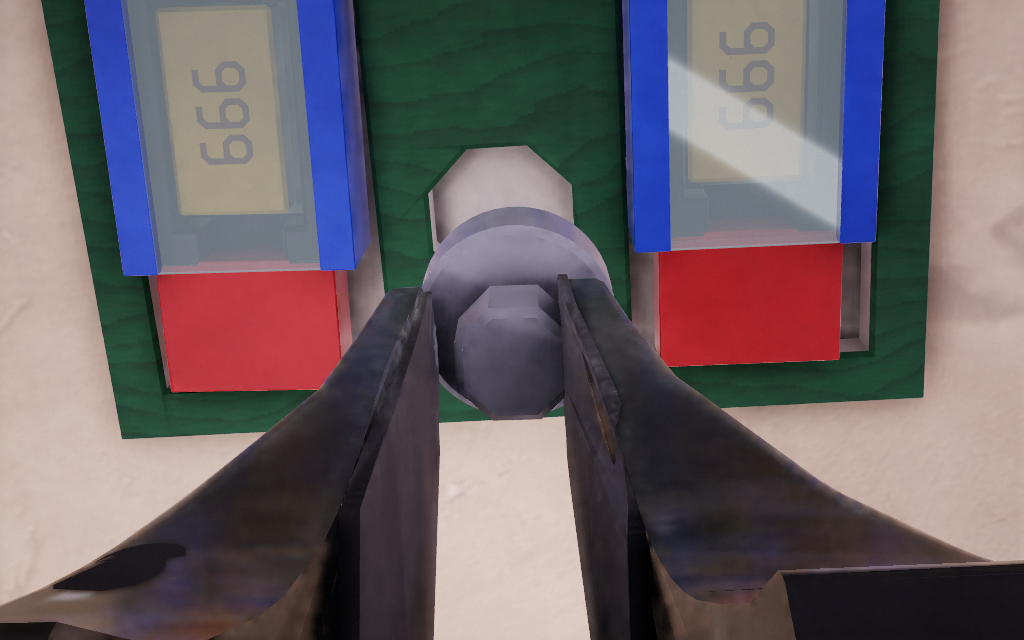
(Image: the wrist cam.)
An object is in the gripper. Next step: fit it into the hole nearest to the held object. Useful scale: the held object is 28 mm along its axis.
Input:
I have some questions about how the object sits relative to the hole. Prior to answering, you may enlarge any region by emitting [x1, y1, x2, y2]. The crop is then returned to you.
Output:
[220, 0, 700, 480]
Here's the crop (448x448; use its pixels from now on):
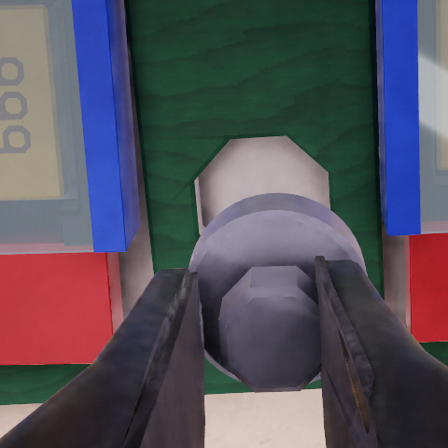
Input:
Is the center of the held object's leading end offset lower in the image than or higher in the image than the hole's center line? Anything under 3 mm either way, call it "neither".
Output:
Higher
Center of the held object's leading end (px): (277, 277)
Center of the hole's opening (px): (262, 204)
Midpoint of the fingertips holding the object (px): (270, 249)
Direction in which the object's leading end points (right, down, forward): [0.01, -0.31, 0.95]
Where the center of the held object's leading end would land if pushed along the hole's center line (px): (286, 168)
